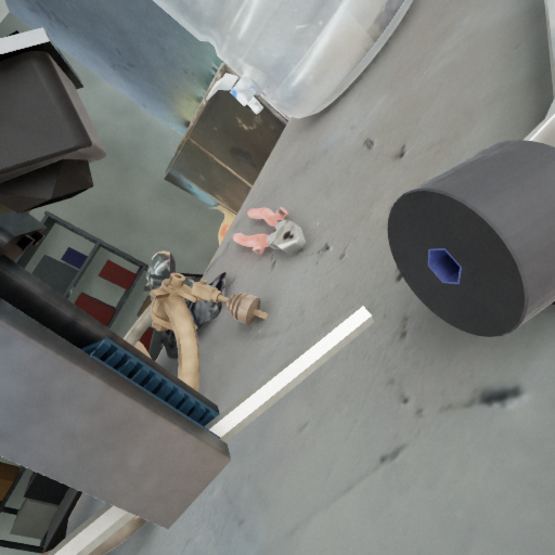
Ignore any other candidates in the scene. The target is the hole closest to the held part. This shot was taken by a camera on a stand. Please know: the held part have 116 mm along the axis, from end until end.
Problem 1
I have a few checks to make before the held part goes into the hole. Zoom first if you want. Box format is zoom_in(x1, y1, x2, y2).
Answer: zoom_in(260, 200, 490, 430)
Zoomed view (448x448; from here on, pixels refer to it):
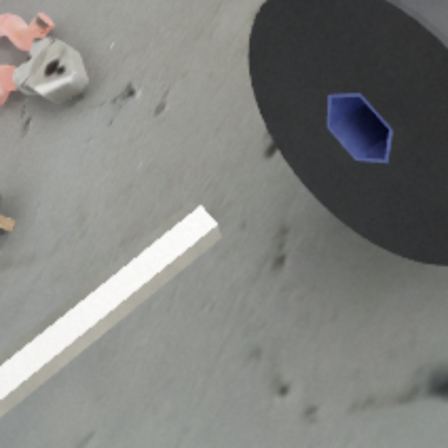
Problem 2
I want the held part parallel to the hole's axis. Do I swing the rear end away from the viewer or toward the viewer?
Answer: toward
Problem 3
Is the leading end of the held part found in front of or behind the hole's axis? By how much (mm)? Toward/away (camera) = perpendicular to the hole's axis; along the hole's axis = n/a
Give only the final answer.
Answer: behind, 5 mm
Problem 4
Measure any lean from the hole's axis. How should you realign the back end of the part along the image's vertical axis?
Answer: Tilt it up
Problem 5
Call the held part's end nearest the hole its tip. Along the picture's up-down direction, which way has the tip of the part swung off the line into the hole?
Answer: Upward
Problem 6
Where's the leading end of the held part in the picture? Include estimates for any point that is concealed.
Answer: (206, 219)
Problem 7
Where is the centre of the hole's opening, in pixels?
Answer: (357, 128)
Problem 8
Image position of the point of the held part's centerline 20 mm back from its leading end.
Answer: (105, 301)
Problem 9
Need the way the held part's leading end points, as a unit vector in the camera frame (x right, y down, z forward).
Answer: [0.78, -0.61, 0.12]
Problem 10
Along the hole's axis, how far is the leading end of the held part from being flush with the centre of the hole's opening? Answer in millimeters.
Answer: 27 mm
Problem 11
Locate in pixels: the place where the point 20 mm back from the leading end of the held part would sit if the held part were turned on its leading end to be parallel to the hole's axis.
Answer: (98, 287)
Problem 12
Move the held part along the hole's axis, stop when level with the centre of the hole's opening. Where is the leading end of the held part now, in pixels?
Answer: (337, 135)
